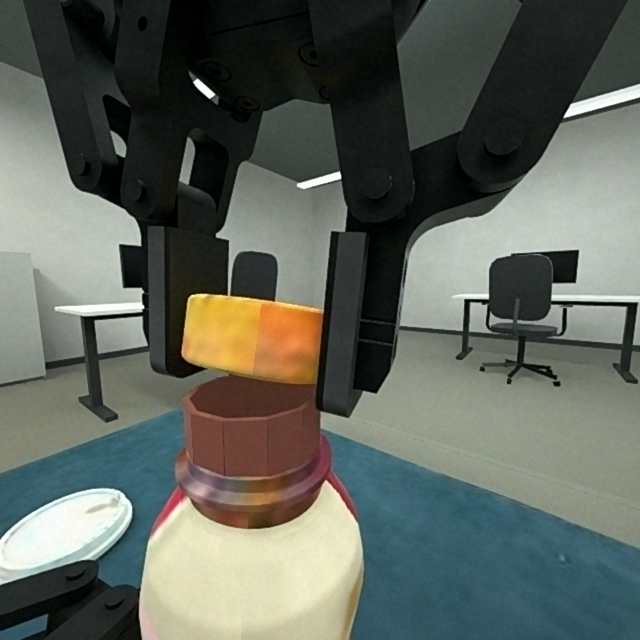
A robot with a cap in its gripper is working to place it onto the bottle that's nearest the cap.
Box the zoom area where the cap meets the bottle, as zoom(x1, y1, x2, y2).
zoom(130, 230, 430, 530)
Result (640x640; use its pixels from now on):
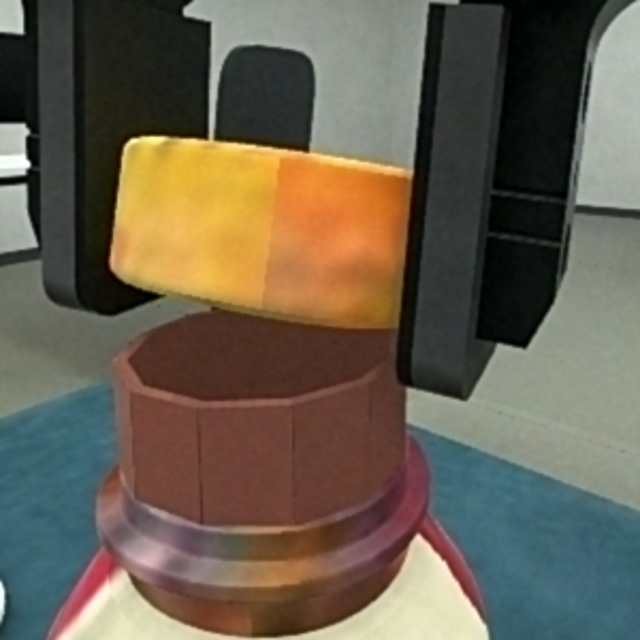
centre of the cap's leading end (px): [284, 293]
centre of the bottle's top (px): [266, 342]
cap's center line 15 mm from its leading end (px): [299, 171]
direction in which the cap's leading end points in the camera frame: [-0.13, 0.99, 0.00]
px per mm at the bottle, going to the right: 8.7
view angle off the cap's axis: 80°
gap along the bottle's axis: 5.2 mm
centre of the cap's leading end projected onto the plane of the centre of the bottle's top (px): [285, 334]

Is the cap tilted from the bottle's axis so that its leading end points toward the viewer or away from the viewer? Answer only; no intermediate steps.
toward

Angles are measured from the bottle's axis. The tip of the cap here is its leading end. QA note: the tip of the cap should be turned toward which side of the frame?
Right

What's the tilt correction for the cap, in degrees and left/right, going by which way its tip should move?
9° right

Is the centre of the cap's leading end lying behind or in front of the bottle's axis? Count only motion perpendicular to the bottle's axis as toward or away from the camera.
behind

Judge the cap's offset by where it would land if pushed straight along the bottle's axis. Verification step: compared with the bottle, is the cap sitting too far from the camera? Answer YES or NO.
YES
